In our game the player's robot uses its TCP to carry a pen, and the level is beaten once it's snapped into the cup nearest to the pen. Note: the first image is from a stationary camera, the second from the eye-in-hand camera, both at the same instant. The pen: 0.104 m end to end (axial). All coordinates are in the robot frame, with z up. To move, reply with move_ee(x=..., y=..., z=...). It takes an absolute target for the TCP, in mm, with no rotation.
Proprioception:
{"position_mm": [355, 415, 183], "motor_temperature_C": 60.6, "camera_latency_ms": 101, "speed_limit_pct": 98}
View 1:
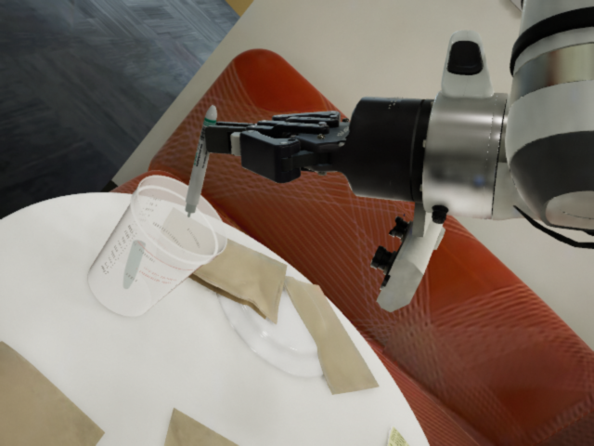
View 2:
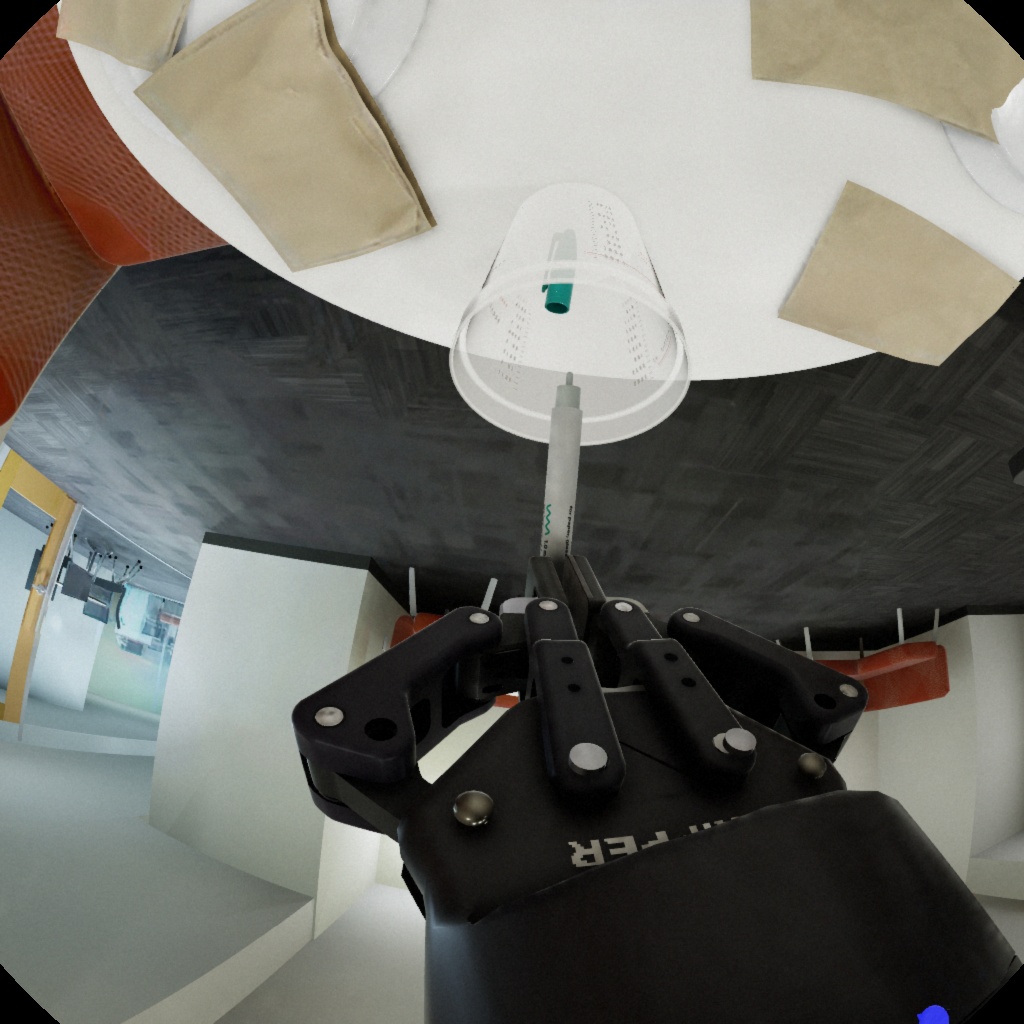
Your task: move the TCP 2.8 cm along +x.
move_ee(x=383, y=415, z=183)

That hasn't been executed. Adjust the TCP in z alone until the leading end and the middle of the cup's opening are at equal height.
move_ee(x=355, y=415, z=183)

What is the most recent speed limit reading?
98%
